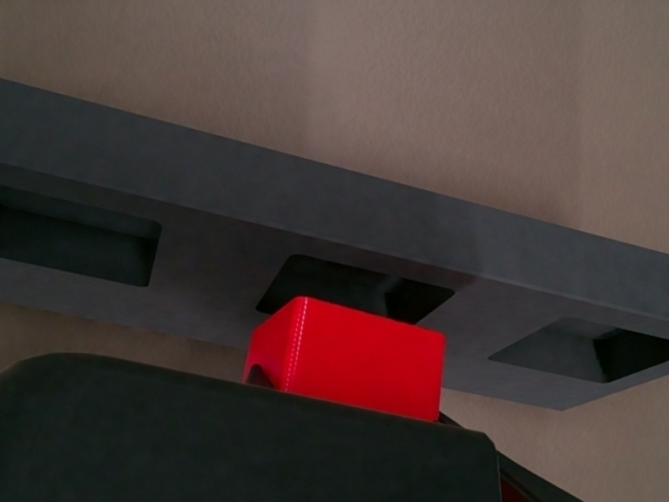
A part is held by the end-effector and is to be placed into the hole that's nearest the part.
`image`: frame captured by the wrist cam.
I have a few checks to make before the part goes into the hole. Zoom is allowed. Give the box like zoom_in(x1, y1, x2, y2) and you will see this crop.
zoom_in(180, 120, 520, 460)
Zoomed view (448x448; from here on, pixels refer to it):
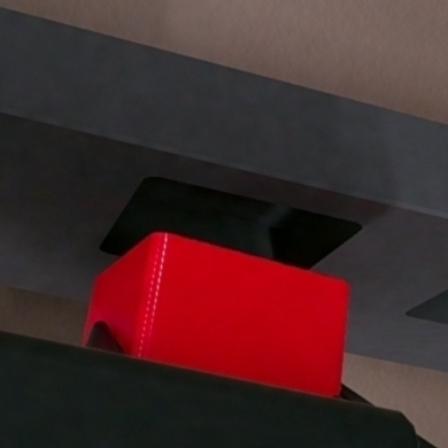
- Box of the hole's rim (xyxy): [96, 173, 367, 289]
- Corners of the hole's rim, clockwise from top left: (146, 173), (367, 225), (281, 289), (96, 251)
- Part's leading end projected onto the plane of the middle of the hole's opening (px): (220, 238)
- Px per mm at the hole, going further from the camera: 2.4
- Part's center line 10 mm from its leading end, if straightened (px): (209, 345)
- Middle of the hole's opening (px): (222, 238)
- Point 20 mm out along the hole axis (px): (209, 367)
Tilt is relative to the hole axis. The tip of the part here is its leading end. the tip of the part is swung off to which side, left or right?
right
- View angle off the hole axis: 68.0°
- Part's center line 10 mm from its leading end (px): (206, 345)
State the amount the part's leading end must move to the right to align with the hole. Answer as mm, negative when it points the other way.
0.4
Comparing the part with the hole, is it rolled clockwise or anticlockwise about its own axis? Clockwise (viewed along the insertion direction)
Clockwise
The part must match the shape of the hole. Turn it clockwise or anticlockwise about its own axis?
Anticlockwise
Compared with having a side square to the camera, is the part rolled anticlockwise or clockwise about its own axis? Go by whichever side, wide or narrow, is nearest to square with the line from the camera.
Clockwise
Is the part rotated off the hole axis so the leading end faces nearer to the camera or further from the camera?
Nearer
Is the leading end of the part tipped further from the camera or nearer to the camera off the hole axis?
Nearer
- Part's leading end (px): (215, 280)
